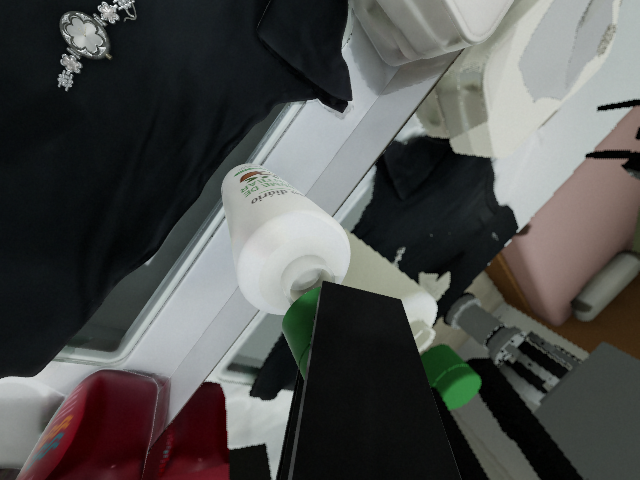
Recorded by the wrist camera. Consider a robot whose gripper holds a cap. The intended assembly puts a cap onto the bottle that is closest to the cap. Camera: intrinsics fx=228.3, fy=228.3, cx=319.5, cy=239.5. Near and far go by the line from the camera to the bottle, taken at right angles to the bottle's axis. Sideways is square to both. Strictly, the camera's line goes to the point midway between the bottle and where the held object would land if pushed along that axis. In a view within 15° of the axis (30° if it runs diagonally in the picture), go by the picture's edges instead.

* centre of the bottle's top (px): (311, 287)
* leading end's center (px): (316, 312)
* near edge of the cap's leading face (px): (304, 293)
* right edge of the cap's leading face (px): (345, 292)
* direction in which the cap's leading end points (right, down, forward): [-0.47, -0.50, 0.73]

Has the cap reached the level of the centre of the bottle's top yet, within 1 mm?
no
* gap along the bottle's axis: 14 mm
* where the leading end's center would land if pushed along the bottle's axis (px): (305, 292)

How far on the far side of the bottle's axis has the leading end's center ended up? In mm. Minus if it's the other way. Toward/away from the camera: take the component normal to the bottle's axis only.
1

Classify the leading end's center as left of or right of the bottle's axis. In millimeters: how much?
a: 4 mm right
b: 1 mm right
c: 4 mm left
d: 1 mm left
c

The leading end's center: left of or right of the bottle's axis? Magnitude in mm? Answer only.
left, 4 mm

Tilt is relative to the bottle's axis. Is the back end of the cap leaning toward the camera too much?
No

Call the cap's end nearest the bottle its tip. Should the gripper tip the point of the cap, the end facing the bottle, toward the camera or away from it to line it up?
Away from it
